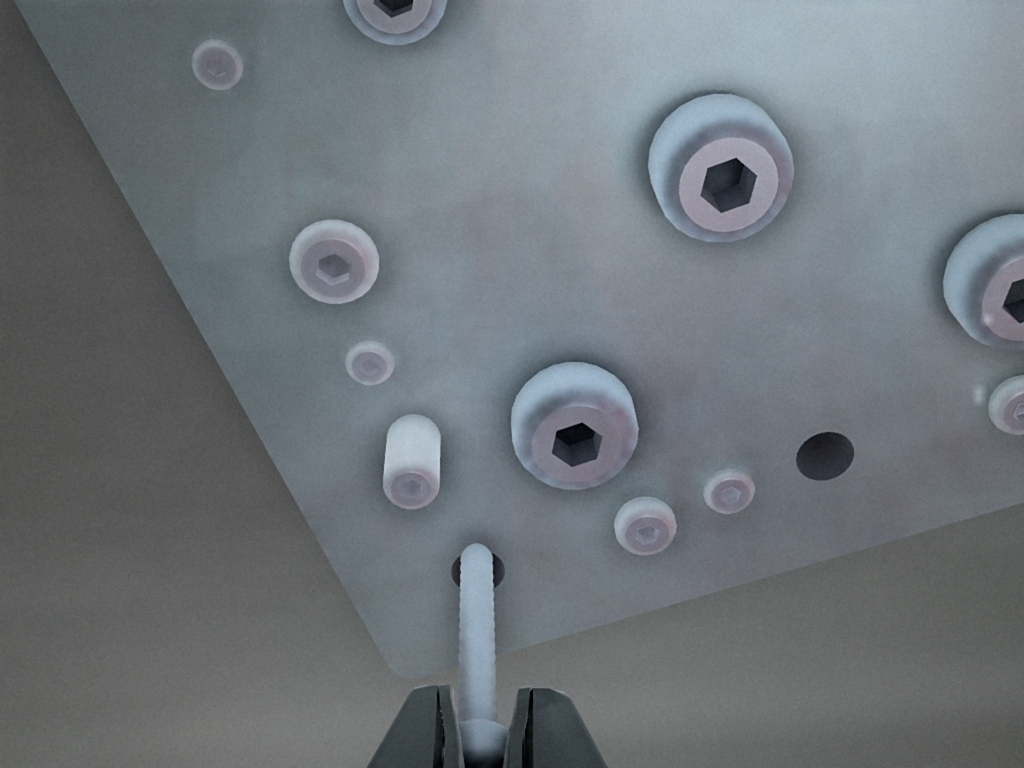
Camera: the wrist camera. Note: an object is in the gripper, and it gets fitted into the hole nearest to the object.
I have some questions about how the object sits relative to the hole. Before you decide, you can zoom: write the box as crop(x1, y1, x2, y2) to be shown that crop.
crop(290, 348, 710, 768)
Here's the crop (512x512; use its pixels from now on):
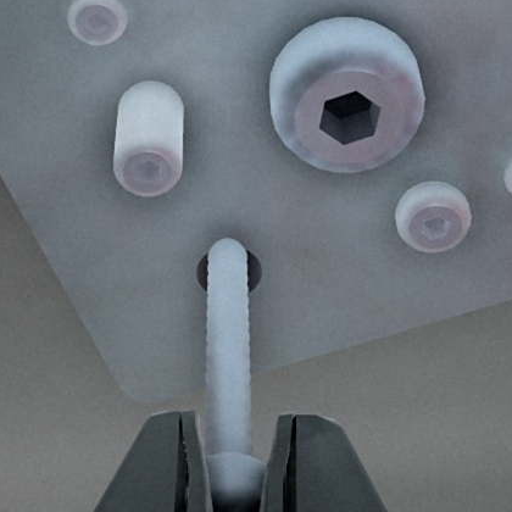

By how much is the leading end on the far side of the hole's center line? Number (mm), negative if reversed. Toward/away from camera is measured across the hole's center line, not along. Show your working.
Leading end at (227, 252), hole at (229, 272)
Gap along the axis ≈ 1.5 mm
Pushed straight in, it lands at (227, 242)
Its miss has a component of 30.7 px closer to the camera
Scale that way ≈ 8.78 px/mm
Offset = 30.7 / 8.78 = 3.5 mm
=> -3.5

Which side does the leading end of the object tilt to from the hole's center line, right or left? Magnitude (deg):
0°

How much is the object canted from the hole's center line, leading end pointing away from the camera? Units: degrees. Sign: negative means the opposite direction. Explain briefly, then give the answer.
If it were straight, the object would be seen about 38° from end-on
It's seen about 28° from end-on
Its tail end leans 38 - 28 = 10° closer to the camera, so its leading end points farther from the camera
=> +10
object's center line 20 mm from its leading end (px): (228, 378)
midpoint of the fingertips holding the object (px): (229, 497)
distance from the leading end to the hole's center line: 3.5 mm
